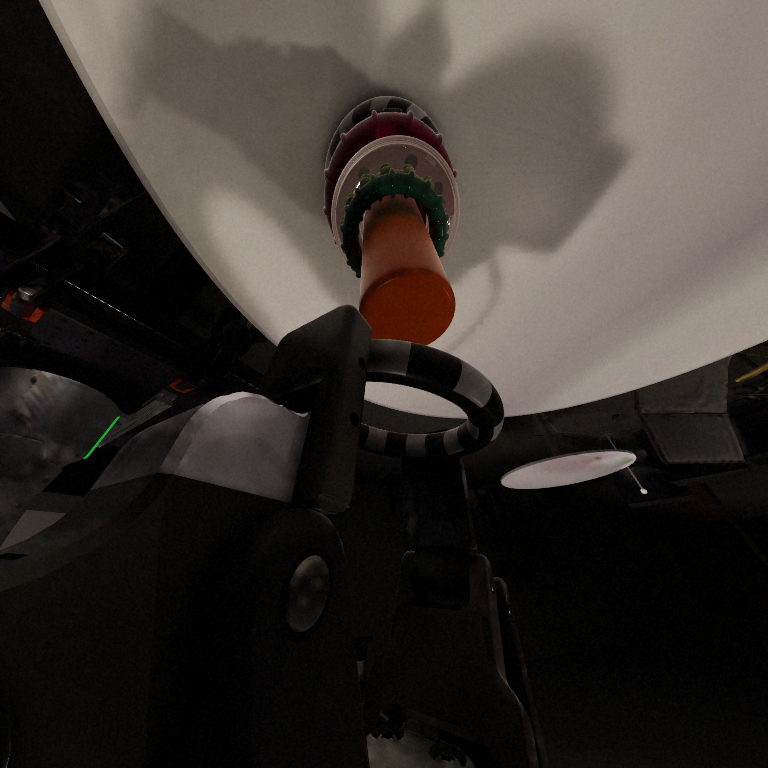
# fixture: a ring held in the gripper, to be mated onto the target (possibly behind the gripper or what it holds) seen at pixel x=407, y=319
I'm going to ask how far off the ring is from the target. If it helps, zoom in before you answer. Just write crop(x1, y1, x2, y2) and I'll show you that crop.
crop(210, 110, 560, 460)
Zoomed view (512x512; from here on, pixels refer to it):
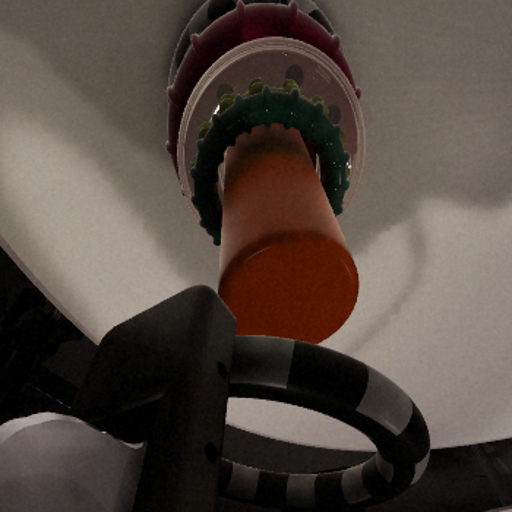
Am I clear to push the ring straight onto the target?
Not yet. Swing the ring's tail end 13 degrees right, pivoting on its leading end. Shift the ring 8 mm right. Then slide it straight on.
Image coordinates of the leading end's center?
(272, 426)
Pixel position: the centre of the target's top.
(289, 306)
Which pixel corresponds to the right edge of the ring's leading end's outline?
(416, 438)
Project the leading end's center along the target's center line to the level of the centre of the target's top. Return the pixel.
(262, 309)
